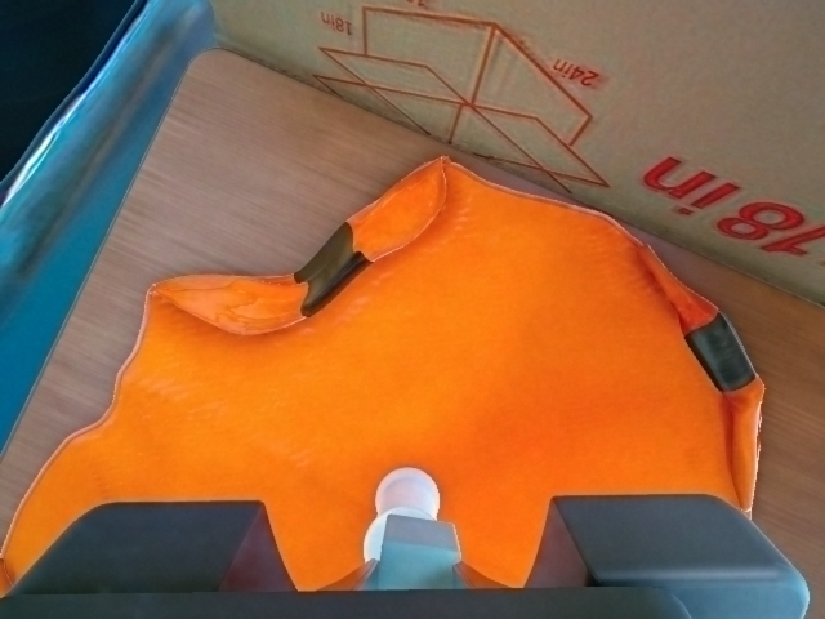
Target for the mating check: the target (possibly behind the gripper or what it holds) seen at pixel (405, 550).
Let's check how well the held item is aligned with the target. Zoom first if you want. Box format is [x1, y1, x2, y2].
[330, 419, 530, 619]
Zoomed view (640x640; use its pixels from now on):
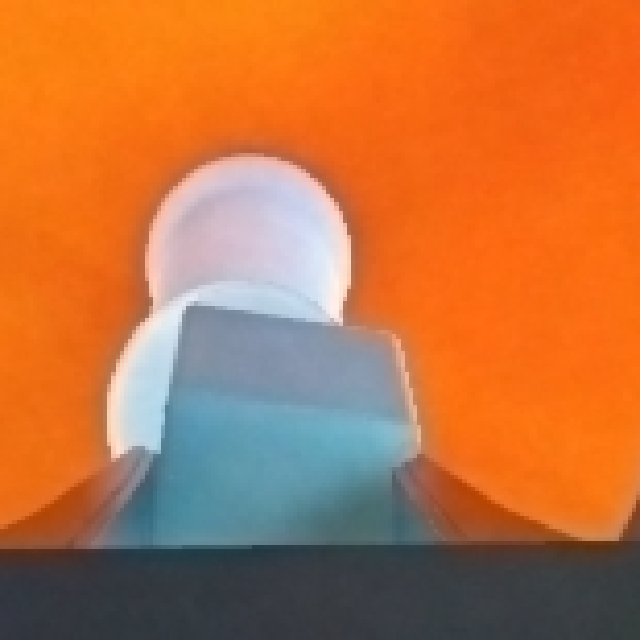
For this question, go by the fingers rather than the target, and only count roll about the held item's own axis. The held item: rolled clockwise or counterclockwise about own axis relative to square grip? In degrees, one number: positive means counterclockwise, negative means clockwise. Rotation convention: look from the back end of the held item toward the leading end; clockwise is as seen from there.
-9
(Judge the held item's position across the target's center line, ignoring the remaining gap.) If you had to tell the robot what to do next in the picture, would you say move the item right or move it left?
I'd say move it left.
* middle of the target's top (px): [240, 420]
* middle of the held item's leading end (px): [276, 423]
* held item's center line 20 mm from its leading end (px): [277, 521]
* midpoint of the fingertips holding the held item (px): [258, 483]
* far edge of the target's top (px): [237, 561]
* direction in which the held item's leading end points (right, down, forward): [0.00, 0.09, 1.00]
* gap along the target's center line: 0.5 mm
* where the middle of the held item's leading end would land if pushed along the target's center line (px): [276, 421]
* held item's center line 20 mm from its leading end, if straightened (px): [277, 525]
